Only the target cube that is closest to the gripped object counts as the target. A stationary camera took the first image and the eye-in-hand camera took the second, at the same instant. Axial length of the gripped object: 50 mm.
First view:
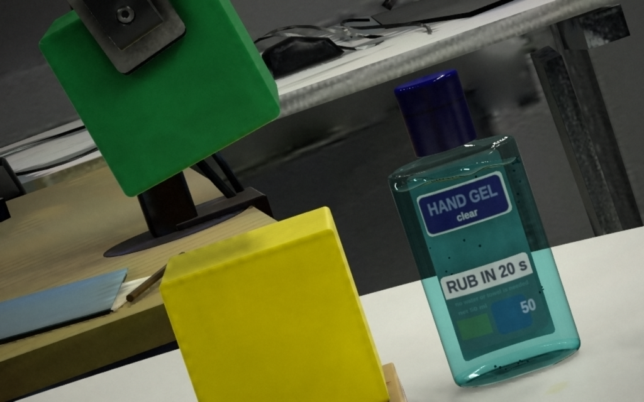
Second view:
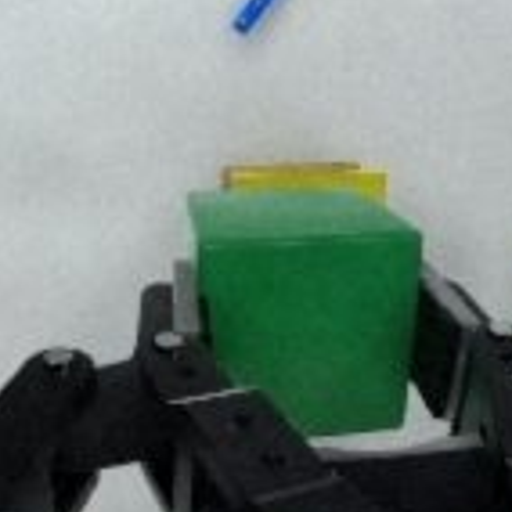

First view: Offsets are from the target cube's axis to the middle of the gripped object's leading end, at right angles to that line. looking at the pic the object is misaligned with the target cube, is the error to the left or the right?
to the left

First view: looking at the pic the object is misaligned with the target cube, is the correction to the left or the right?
to the right

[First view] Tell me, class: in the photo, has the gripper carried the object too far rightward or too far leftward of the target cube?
It has carried it too far leftward.

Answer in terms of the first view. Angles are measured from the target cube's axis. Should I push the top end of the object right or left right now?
Right

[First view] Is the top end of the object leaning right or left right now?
Left

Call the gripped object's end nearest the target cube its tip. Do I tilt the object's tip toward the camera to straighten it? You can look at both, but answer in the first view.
Yes.

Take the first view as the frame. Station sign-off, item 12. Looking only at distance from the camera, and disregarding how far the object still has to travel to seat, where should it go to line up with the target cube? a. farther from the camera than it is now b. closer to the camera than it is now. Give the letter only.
b

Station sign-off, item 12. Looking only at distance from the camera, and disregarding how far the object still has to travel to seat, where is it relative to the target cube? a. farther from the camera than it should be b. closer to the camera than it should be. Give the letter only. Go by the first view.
a

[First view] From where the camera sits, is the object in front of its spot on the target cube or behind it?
behind
